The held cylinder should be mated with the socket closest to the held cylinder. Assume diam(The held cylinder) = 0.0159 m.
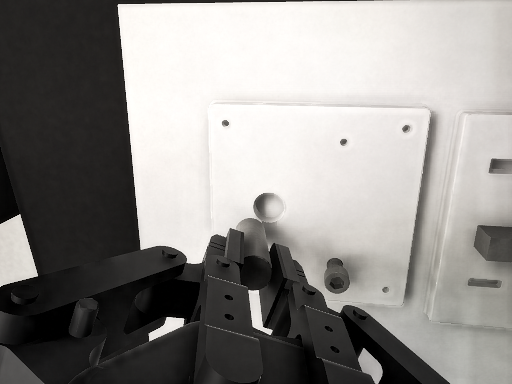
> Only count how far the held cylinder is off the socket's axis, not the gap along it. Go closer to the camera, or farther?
Closer.
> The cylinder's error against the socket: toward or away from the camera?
Away
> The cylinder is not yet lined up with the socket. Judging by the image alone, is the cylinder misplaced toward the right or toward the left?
Toward the left
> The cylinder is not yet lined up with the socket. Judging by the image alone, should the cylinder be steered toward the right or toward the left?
Toward the right
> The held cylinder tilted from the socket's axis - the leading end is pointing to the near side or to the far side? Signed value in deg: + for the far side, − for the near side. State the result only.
6.5
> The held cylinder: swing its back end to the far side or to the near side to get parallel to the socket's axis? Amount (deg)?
far side, 6.5°
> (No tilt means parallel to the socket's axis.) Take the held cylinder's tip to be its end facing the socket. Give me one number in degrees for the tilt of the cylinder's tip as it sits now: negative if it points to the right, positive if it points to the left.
+9.0°
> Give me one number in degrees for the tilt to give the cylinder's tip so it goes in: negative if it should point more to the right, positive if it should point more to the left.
-9.0°
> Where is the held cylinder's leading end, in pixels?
(250, 231)
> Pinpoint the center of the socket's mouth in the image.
(268, 207)
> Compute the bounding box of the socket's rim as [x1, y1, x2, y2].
[253, 192, 284, 222]
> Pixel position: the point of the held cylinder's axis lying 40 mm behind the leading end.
(252, 264)
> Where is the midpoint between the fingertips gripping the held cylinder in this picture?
(251, 262)
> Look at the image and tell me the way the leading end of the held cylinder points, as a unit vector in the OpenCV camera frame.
[-0.04, -0.25, 0.97]
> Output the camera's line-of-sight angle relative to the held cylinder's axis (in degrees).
20.6°
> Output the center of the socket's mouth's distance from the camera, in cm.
21.2 cm
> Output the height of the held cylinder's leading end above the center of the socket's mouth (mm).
9.6 mm
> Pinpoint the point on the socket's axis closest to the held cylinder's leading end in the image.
(266, 214)
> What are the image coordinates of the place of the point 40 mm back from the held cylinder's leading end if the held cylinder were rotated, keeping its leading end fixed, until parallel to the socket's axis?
(235, 268)
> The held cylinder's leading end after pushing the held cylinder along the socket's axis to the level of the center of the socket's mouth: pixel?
(252, 224)
